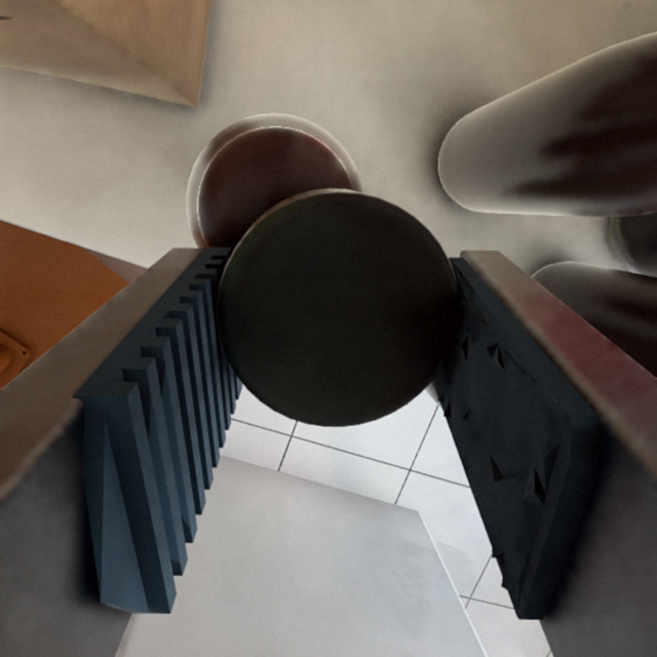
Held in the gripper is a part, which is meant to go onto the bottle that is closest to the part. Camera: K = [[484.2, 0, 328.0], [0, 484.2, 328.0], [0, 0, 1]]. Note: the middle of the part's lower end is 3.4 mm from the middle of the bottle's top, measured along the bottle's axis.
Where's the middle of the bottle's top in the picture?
[278, 212]
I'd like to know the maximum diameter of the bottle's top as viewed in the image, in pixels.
141
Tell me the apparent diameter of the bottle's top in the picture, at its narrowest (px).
135
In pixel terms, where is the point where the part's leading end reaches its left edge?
[228, 294]
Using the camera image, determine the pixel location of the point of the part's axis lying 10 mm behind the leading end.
[337, 310]
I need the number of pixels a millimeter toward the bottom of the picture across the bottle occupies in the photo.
6.6
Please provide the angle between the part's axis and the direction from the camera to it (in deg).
14
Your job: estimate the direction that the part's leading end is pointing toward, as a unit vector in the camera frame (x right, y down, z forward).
[-0.08, -0.30, 0.95]
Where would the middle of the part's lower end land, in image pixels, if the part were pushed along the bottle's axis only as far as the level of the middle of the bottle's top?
[328, 289]
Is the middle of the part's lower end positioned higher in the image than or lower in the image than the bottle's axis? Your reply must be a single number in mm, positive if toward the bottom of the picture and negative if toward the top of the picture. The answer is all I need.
12
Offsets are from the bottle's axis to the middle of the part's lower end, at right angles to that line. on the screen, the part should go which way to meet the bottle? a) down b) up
b
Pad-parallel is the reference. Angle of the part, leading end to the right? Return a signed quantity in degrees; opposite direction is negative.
-5
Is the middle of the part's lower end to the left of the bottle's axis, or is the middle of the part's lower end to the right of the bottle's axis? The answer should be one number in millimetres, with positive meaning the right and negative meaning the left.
8
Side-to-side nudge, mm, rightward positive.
-8 mm
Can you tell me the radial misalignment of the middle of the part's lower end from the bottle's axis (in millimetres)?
15
